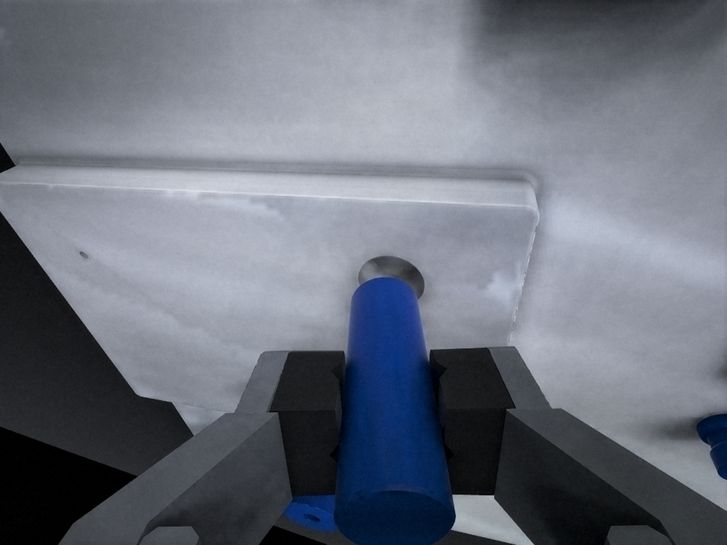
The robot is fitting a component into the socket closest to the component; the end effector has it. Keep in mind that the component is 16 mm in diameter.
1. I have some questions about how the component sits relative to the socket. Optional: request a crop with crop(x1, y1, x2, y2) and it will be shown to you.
crop(130, 175, 500, 545)
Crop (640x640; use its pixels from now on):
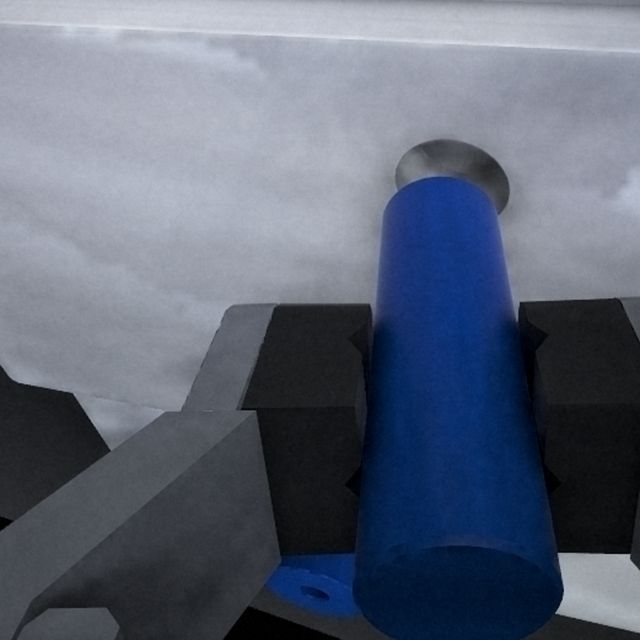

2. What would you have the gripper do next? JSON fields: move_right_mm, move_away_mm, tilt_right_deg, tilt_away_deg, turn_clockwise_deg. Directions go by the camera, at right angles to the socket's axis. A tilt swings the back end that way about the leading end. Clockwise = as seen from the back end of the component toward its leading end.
{"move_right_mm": 0.1, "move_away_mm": -0.1, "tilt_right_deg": -11, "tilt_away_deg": 11, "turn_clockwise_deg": 0}

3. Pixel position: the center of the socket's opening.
(450, 187)

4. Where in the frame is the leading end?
(439, 223)

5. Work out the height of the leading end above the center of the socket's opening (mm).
7.9 mm

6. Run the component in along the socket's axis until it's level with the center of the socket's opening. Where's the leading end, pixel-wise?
(450, 187)

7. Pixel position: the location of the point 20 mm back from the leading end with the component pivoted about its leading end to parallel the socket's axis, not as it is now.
(407, 341)

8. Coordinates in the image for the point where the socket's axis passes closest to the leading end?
(440, 223)
